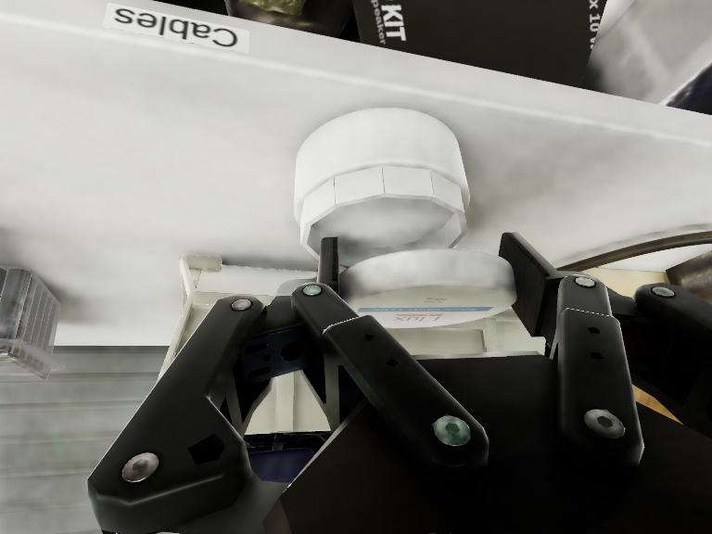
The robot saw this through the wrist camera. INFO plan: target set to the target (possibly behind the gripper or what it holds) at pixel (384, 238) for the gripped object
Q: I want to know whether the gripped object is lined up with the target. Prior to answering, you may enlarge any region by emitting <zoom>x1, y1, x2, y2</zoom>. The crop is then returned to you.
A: <zoom>190, 0, 610, 420</zoom>
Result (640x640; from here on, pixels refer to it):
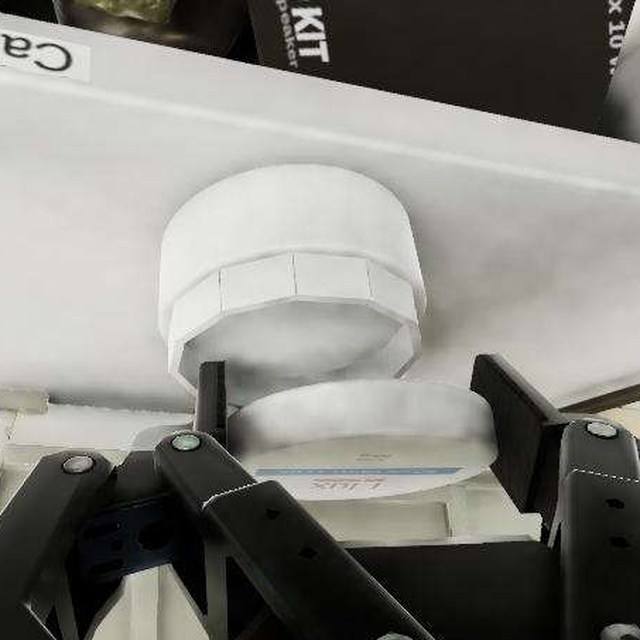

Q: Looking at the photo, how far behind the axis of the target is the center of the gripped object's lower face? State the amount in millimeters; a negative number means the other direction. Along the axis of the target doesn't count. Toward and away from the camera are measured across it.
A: 17.3

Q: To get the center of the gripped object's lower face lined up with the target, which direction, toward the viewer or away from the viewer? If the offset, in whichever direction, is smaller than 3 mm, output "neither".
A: toward

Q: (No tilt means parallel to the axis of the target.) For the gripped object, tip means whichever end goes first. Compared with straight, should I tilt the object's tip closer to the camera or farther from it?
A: Farther from the camera.

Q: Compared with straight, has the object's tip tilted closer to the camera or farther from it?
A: Closer to the camera.
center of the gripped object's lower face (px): (352, 424)
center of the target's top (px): (295, 363)
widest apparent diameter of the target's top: 254 px
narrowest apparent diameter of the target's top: 113 px
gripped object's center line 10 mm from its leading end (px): (356, 464)
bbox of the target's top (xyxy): [169, 295, 423, 410]
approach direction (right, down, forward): [-0.06, -0.92, 0.38]
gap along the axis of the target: 9.6 mm
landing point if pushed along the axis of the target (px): (348, 388)
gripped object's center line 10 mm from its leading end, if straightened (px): (357, 463)
